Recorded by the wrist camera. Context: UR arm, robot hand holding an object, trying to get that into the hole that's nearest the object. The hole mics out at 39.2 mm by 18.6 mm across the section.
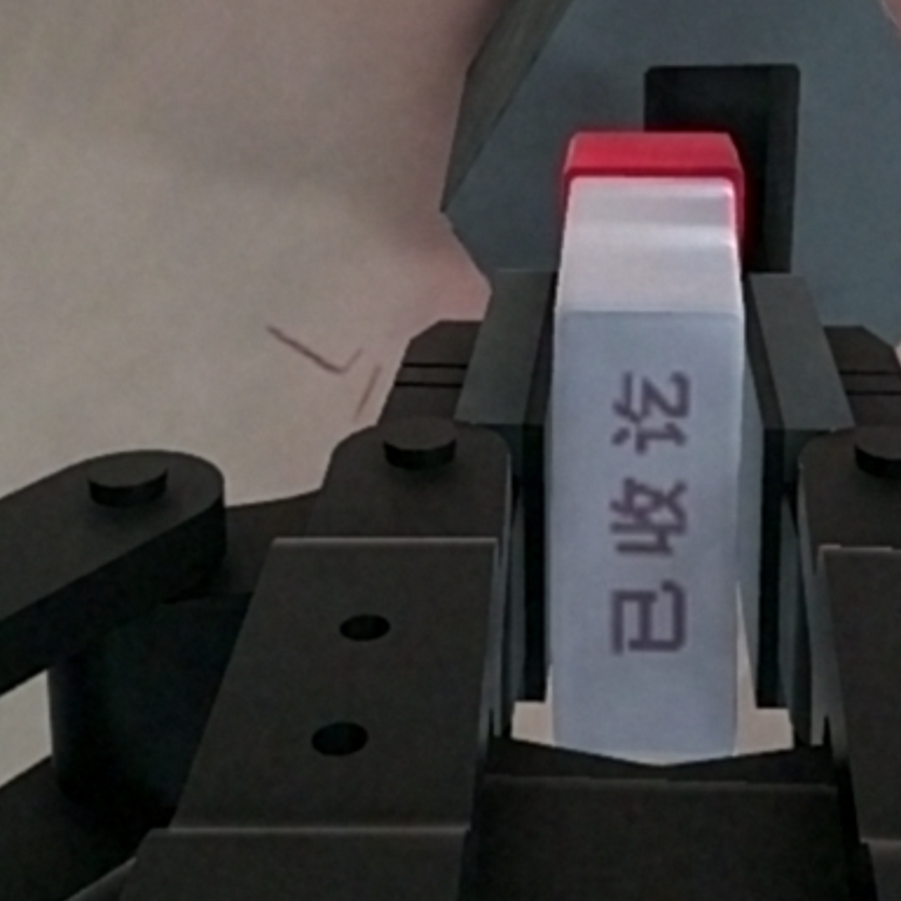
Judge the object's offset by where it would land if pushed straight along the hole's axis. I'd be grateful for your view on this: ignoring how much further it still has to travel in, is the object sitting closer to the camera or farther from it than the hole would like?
closer
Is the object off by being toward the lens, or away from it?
Toward the lens, 1.4 mm.
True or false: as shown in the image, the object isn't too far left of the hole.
False
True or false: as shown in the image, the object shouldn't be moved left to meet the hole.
True
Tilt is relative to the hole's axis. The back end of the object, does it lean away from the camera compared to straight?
No
